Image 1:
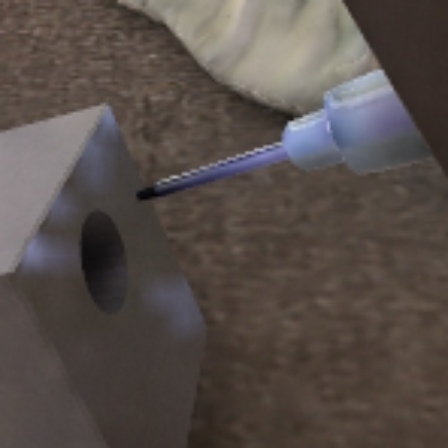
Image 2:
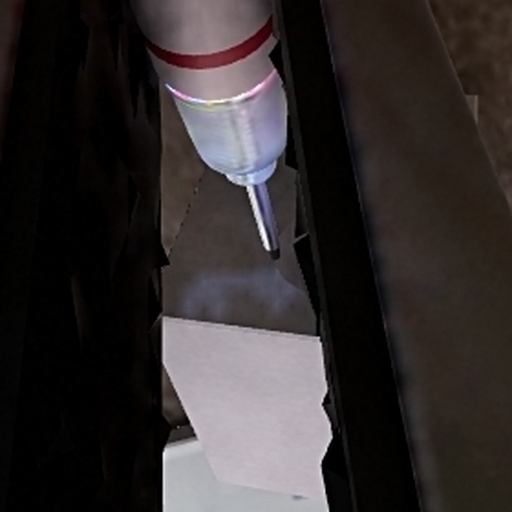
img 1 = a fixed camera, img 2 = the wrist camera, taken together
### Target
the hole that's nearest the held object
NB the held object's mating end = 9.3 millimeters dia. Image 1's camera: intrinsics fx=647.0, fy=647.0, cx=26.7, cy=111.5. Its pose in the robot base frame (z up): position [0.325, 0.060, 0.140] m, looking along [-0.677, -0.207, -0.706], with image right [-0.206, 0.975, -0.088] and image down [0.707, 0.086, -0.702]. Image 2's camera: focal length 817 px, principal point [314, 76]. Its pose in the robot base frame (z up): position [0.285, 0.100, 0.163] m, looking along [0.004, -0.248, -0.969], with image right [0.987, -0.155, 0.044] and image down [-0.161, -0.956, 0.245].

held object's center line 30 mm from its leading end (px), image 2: [232, 97]
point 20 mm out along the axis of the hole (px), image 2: [303, 134]
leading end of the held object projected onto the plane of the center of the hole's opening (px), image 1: [96, 204]
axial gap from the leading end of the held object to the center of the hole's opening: 5 mm
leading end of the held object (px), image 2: [275, 256]
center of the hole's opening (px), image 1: [105, 261]
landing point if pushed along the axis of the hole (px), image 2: [282, 284]
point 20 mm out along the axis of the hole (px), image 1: [274, 238]

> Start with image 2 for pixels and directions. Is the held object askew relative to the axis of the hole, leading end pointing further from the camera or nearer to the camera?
further
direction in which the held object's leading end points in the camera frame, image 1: [-0.73, 0.34, 0.59]

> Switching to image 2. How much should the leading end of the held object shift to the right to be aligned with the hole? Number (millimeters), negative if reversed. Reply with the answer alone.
6

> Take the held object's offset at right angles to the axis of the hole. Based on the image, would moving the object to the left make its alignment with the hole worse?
Yes

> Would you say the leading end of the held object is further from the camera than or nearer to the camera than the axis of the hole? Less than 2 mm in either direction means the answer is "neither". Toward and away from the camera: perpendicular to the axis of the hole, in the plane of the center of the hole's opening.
nearer

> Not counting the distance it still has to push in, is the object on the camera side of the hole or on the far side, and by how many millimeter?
On the camera side, 4 mm.
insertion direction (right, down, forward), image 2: [0.12, 0.75, 0.65]
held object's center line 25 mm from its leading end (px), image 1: [352, 129]
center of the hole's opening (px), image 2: [324, 249]
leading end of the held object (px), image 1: [136, 197]

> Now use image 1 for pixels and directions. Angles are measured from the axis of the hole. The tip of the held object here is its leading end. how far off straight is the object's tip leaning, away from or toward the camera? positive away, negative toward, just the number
+8°

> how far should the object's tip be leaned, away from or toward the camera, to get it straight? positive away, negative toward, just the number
-8°
